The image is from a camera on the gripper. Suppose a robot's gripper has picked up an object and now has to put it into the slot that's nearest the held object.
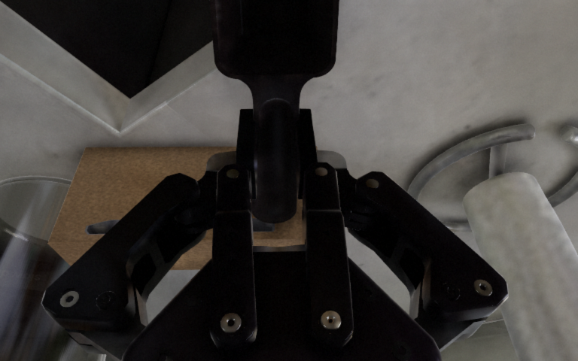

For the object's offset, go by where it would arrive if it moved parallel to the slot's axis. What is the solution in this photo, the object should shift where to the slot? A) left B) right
A
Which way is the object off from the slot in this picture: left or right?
right
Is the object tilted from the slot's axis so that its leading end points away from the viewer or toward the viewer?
Toward
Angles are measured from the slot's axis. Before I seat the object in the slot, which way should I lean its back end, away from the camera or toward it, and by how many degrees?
Toward the camera, by 8 degrees.
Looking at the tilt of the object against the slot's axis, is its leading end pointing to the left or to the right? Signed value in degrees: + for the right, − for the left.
0
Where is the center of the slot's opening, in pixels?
(248, 224)
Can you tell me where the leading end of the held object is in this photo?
(274, 221)
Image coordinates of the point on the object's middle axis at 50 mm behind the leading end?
(273, 157)
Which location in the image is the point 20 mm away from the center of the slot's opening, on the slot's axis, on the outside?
(245, 206)
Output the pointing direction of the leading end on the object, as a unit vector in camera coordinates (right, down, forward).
[-0.02, 0.71, 0.70]
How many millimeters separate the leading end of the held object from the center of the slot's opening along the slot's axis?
2.2 mm
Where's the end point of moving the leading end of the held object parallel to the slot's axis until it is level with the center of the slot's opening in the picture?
(274, 223)
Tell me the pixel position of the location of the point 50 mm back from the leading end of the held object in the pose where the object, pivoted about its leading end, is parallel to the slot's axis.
(273, 167)
